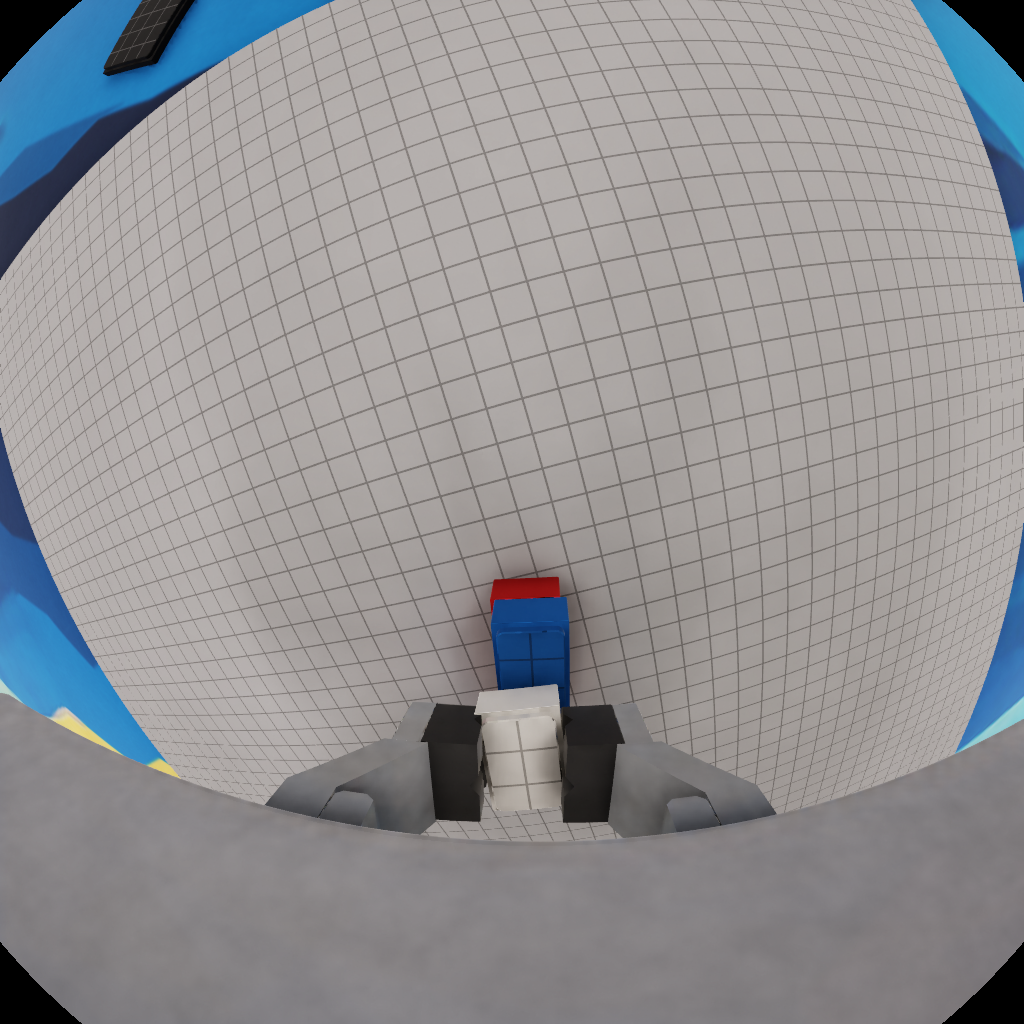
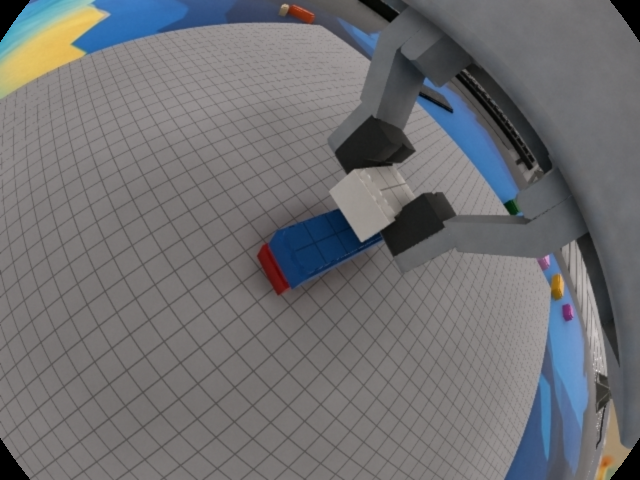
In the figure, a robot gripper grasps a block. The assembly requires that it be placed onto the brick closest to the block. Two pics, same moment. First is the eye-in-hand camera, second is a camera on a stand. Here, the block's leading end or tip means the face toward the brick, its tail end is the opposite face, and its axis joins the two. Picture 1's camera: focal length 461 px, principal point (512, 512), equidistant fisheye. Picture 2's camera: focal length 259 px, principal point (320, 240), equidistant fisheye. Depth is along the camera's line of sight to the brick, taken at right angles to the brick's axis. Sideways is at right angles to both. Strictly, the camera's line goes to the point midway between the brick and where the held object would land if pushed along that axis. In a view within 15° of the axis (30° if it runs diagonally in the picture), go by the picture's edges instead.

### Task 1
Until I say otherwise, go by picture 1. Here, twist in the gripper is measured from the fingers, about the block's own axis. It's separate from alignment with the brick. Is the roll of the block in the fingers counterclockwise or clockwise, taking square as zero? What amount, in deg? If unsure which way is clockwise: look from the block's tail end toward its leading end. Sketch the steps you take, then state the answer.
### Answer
Across its leading end, its midline runs from (487, 741) to (563, 733)
Square in the fingers, that would run from (487, 737) to (563, 737)
So it's rolled about 8° counterclockwise
=> 8° counterclockwise
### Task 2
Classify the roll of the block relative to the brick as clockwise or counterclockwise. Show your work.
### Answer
Across its leading end, its midline runs from (487, 741) to (563, 733)
Matched to the brick, that would run from (487, 738) to (563, 736)
So it's rolled about 4° counterclockwise
=> Counterclockwise
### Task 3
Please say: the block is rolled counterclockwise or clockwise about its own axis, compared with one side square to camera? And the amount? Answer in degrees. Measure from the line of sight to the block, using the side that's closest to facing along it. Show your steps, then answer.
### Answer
Across its leading end, its midline runs from (487, 741) to (563, 733)
Square to the camera, that would run from (487, 736) to (563, 738)
So it's rolled about 9° counterclockwise
=> 9° counterclockwise
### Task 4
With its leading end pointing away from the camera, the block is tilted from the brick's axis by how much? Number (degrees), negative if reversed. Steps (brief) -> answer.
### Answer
Leading end at (525, 738)
10 mm back along its center line: (524, 763)
If it were straight, that would be at (523, 774)
The difference has a component of 8.9 px toward the camera
At about 3.14 px/mm, that's 8.9 / 3.14 = 2.8 mm
Its tail end leans asin(2.8 / 10) = 16° that way, so its leading end points away from the camera
=> +16
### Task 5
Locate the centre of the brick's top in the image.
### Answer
(534, 715)
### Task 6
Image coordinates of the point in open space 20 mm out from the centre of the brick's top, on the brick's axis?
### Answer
(533, 785)
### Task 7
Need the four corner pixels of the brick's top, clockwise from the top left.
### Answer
(494, 632), (565, 630), (566, 776), (510, 777)
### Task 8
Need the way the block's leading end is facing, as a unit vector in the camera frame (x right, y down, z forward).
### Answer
[0.04, -0.05, 1.00]
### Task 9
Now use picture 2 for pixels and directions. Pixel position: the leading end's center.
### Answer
(365, 208)
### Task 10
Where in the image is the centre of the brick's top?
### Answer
(355, 225)
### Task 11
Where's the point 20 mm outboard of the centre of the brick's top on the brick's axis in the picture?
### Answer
(393, 190)
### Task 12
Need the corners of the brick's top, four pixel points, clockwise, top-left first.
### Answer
(282, 229), (387, 191), (407, 223), (307, 274)
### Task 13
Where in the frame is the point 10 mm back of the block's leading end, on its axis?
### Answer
(390, 189)
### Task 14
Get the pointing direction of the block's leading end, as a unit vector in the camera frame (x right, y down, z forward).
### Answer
[-0.62, 0.46, 0.64]
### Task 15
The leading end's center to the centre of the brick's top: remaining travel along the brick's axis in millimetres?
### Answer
7.4 mm
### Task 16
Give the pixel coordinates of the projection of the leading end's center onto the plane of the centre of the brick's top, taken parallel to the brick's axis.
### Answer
(352, 220)
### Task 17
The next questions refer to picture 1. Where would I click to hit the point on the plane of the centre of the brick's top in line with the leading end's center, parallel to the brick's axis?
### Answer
(526, 714)
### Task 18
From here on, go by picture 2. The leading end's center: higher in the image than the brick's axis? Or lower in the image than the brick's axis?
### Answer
Higher
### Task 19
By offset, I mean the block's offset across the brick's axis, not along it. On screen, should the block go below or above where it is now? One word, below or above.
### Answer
below
